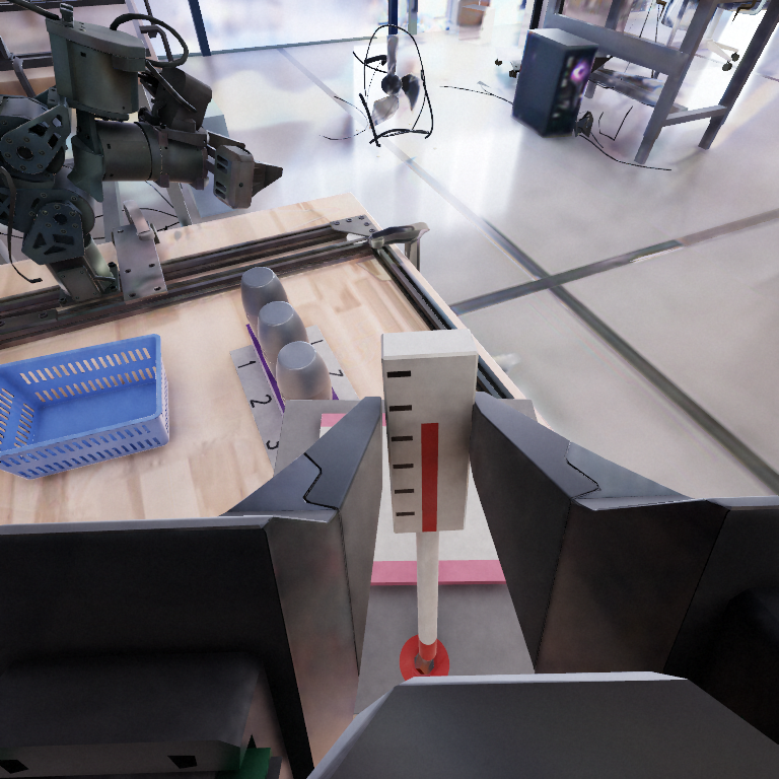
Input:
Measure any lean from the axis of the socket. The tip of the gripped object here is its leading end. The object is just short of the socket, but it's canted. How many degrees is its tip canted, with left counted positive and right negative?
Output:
-4°

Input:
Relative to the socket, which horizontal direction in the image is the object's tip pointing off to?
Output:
Right

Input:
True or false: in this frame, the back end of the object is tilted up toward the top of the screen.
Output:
True

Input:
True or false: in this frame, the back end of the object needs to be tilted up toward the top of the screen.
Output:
False
